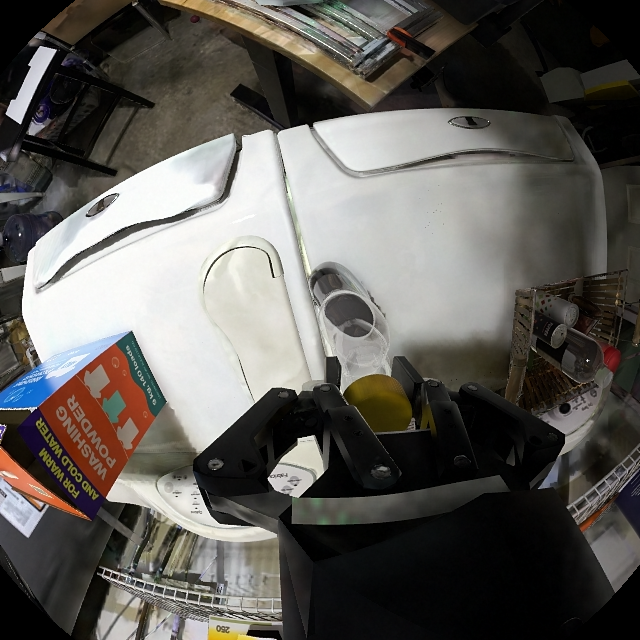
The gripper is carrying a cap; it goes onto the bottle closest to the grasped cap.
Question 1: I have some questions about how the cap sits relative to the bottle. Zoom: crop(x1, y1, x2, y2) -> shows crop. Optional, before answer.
crop(300, 300, 430, 430)
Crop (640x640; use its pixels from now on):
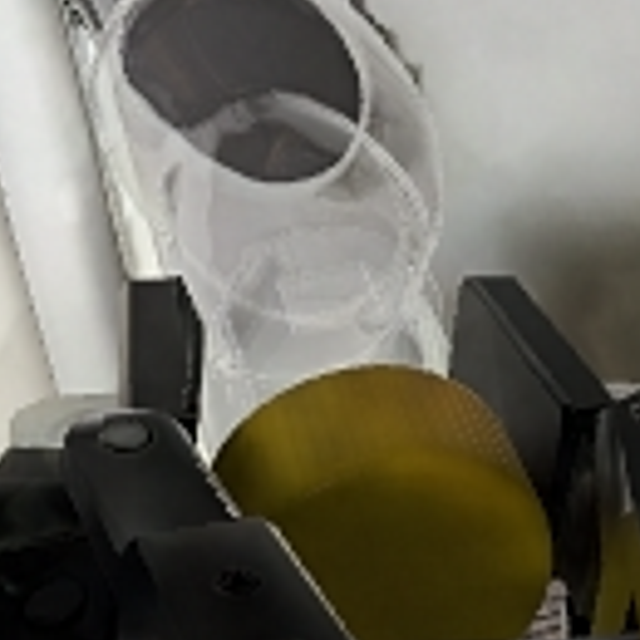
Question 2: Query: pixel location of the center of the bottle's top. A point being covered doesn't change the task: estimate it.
(352, 406)
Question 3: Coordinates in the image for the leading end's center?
(358, 502)
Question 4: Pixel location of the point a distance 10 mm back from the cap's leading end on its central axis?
(376, 558)
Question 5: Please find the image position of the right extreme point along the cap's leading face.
(511, 448)
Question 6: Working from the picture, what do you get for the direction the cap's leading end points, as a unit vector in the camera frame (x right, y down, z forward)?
[-0.02, -0.32, 0.95]
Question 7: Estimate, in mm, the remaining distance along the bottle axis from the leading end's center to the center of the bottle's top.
29.6 mm
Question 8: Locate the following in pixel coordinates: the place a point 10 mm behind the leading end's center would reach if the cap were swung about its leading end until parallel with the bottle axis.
(376, 561)
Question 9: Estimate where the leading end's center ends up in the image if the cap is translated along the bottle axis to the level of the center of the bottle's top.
(313, 360)
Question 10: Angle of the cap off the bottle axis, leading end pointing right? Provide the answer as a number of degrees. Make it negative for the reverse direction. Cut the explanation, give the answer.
-1
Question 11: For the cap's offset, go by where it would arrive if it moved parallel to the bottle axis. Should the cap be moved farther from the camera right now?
Yes
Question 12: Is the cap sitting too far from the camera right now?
No
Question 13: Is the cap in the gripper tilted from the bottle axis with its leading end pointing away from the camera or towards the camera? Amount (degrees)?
2 degrees away
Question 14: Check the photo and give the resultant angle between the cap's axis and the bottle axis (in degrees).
2
